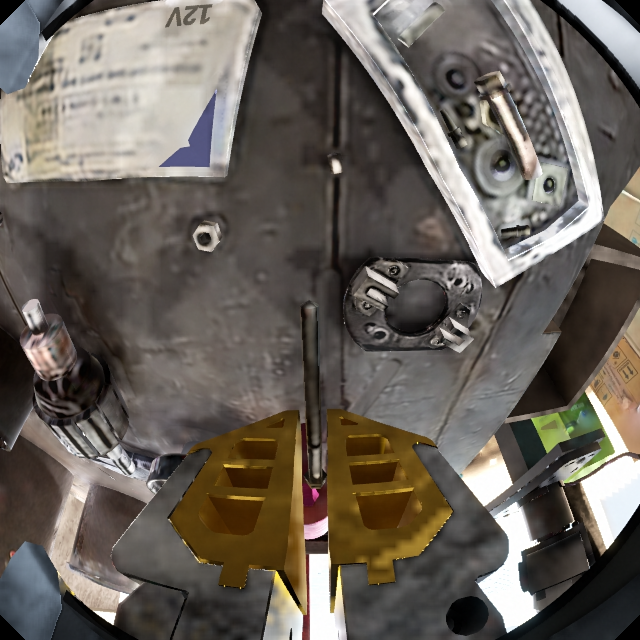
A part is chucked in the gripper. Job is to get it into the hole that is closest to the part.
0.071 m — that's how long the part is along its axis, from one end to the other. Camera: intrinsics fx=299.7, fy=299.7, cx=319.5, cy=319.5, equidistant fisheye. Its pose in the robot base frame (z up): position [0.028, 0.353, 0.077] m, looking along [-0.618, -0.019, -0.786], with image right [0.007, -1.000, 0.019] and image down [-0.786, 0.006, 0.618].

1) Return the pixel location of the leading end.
[315, 482]
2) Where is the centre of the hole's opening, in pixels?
[305, 494]
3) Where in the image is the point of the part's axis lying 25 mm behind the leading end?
[313, 436]
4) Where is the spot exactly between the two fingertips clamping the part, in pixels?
[313, 418]
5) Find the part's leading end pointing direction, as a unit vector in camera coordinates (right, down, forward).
[0.02, 0.93, 0.37]
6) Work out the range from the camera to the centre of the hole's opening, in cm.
12.8 cm
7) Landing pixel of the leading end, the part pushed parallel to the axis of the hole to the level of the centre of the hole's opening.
[316, 491]
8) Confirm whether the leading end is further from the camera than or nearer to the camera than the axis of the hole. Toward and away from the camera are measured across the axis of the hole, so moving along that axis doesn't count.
further
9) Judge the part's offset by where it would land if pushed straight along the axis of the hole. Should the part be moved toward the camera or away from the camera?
toward the camera
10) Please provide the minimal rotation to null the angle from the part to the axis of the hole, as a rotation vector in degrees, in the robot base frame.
[0, -16, -1]
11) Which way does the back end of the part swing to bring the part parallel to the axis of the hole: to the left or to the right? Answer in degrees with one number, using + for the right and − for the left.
0
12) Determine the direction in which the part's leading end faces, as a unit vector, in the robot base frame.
[-0.96, -0.02, 0.28]
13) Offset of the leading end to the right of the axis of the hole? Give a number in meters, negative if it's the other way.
0.0045
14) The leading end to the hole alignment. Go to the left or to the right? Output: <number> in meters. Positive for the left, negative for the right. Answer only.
0.0045
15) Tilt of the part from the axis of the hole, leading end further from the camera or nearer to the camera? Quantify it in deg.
16° nearer
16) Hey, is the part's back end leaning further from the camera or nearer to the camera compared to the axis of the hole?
further
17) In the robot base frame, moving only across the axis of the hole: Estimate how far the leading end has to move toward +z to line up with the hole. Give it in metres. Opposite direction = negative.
0.0017
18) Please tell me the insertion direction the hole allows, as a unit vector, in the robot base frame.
[-1.00, 0.00, 0.00]
